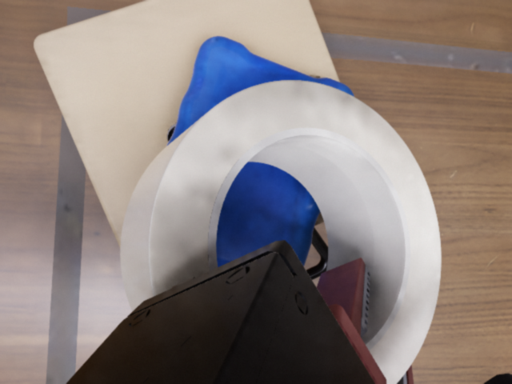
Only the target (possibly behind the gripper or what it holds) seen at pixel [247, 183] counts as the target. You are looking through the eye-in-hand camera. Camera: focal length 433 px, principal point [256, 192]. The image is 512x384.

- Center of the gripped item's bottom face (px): [255, 249]
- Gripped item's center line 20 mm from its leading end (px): [277, 249]
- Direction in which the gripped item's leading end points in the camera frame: [-0.45, 0.13, 0.89]
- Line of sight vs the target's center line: 9.0°
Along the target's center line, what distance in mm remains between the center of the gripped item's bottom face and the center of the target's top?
Can't tell exactly when looking along the axis: probably 12 to 35 mm. A side view would help.
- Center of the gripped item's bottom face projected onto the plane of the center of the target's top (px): [246, 242]
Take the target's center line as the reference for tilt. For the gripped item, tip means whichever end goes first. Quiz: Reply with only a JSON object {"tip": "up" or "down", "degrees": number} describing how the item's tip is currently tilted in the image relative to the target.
{"tip": "down", "degrees": 7.8}
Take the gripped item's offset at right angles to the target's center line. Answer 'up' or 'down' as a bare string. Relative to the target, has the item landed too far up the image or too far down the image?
down
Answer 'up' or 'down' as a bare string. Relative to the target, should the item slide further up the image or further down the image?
up
